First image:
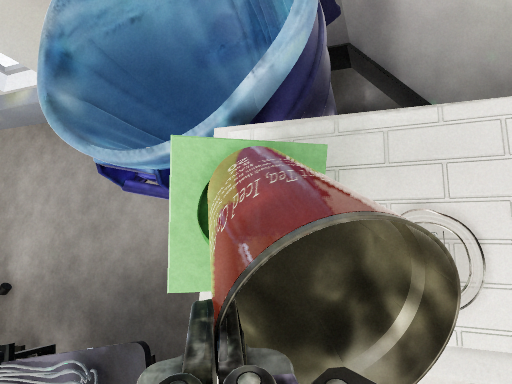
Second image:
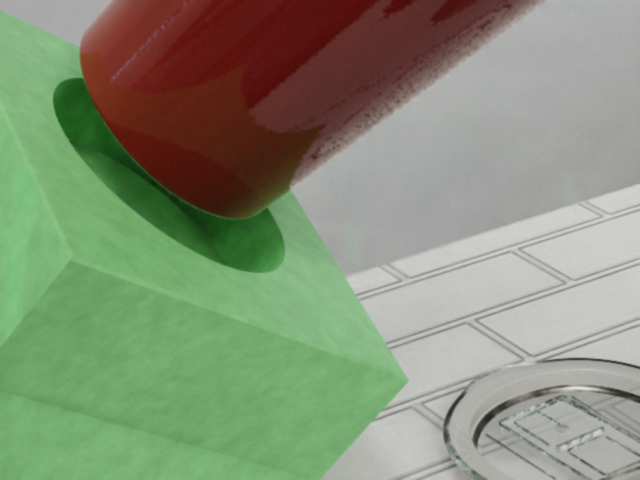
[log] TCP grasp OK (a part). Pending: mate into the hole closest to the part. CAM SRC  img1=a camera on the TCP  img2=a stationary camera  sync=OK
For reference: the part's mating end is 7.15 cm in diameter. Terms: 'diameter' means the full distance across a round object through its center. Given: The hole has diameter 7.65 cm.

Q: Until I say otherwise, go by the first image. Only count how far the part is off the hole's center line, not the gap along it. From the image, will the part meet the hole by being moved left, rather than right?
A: Yes
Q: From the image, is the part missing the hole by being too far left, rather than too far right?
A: No
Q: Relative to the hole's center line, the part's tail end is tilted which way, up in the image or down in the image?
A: down
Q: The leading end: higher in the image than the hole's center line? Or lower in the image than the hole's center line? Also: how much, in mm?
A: 16.2 mm higher
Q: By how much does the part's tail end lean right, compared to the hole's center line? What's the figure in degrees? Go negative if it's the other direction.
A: 0.5
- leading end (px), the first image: (255, 192)
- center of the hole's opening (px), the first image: (249, 213)
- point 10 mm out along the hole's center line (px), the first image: (251, 215)
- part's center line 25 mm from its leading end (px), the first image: (263, 205)
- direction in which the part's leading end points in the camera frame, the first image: [-0.21, -0.33, 0.92]
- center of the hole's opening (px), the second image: (172, 173)
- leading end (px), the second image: (174, 120)
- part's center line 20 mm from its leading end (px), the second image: (223, 75)
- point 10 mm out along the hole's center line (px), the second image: (194, 145)
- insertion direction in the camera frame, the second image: [-0.62, 0.72, 0.32]
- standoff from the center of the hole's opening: 7.3 mm
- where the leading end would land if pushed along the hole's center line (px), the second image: (158, 139)
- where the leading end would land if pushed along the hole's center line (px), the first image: (253, 191)
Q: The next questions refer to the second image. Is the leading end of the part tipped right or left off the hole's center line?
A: left
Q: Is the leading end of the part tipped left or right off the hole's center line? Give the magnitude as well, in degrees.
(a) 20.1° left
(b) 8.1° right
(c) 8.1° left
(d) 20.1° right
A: c
